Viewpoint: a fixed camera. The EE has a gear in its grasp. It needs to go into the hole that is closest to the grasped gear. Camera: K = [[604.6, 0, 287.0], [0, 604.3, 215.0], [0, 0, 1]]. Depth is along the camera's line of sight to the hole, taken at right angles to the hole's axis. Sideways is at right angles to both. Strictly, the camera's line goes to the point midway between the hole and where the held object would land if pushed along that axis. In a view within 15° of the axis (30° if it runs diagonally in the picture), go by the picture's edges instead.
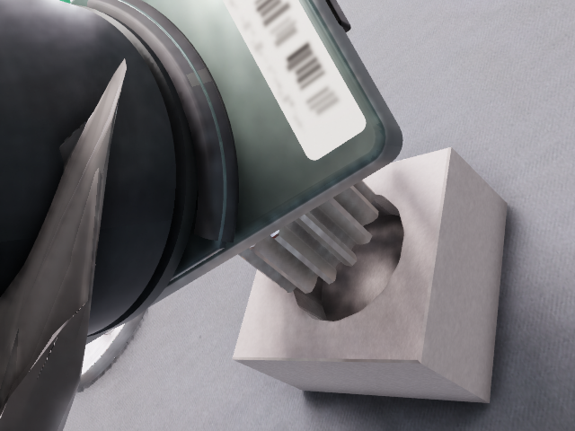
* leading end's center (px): [322, 235]
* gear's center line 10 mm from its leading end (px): [303, 218]
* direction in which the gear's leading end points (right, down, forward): [0.64, 0.56, 0.53]
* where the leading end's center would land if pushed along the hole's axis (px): [333, 243]
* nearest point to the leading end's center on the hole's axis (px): [333, 247]
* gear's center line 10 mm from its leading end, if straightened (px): [301, 221]
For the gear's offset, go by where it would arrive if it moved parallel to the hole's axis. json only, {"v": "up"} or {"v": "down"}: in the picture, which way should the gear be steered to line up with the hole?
{"v": "down"}
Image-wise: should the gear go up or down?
Down
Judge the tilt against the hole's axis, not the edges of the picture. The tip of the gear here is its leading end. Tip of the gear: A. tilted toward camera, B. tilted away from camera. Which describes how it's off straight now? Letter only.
A
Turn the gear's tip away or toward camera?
away
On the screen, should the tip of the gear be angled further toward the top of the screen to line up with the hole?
Yes
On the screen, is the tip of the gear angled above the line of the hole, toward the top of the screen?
No
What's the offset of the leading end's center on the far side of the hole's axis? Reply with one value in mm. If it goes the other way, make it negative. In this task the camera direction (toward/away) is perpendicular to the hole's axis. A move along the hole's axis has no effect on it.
7
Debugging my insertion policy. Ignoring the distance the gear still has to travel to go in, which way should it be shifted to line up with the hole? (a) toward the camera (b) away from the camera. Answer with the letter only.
a
